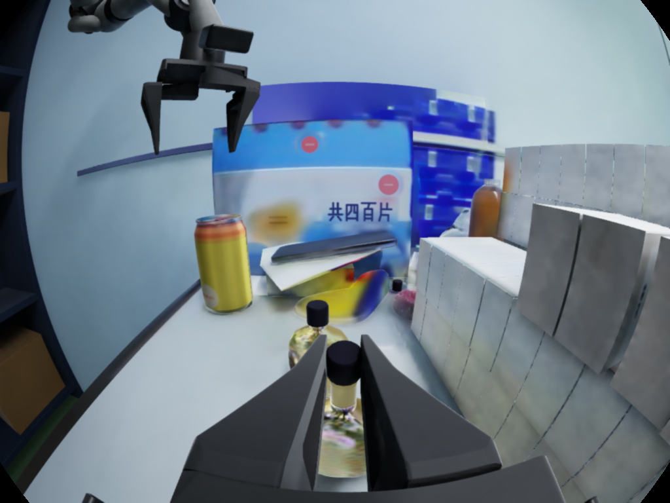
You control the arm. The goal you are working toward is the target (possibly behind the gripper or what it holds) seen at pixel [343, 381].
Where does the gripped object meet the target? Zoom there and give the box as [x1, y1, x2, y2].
[290, 320, 390, 420]
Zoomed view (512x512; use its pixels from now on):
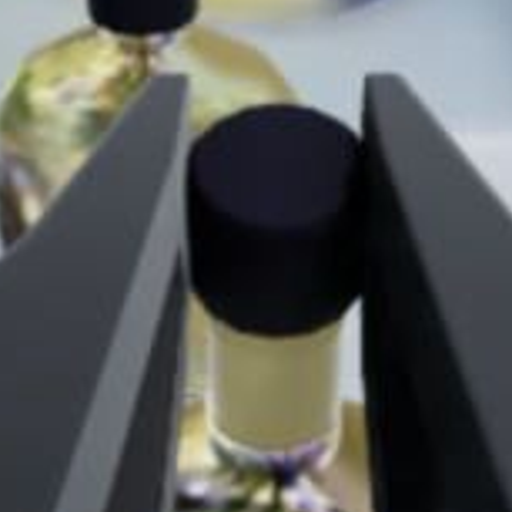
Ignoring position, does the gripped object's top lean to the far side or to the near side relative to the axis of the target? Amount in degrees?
near side, 11°
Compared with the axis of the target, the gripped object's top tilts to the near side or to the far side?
near side
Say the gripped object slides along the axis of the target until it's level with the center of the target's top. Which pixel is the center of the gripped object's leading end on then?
[277, 297]
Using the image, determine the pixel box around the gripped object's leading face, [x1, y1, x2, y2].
[187, 203, 367, 342]
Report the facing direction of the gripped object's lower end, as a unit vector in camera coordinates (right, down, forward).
[0.01, 0.89, 0.45]
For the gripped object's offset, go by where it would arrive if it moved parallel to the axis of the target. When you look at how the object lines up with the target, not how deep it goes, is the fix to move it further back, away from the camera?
No
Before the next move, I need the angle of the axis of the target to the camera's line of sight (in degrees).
47°
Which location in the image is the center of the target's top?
[276, 312]
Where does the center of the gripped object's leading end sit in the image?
[277, 270]
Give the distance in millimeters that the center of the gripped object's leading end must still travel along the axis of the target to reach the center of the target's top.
3 mm
